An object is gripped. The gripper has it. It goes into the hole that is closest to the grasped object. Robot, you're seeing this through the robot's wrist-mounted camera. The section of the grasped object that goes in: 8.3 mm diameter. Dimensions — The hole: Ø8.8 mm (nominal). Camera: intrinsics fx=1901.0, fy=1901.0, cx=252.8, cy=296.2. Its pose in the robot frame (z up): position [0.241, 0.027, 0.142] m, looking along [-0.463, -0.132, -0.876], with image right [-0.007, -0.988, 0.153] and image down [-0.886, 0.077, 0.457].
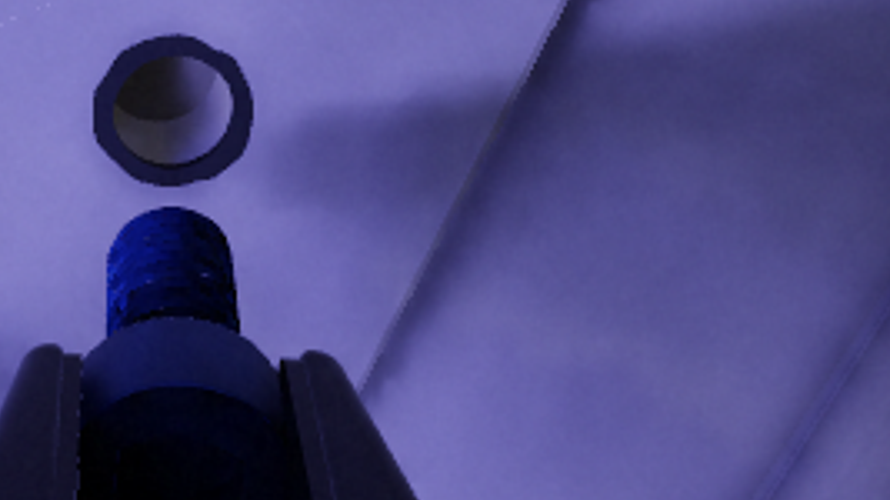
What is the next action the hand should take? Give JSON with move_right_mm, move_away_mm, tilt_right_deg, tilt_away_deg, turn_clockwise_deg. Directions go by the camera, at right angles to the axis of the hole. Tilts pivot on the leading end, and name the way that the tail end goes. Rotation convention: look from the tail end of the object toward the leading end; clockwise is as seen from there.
{"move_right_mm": 3.0, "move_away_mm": -2.7, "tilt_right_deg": 6, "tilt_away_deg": 2, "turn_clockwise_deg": 0}
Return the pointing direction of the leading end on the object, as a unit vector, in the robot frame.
[-0.01, -0.11, -0.99]
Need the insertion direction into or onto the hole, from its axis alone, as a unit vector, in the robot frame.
[0.00, 0.00, -1.00]
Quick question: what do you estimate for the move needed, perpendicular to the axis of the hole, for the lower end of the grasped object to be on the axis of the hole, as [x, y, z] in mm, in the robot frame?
[3.3, -2.3, 0.0]
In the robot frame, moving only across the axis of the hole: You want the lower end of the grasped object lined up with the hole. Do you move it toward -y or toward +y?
-y
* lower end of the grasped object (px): (170, 259)
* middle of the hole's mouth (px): (173, 113)
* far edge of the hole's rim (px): (188, 167)
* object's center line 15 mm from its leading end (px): (171, 370)
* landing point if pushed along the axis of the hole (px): (143, 157)
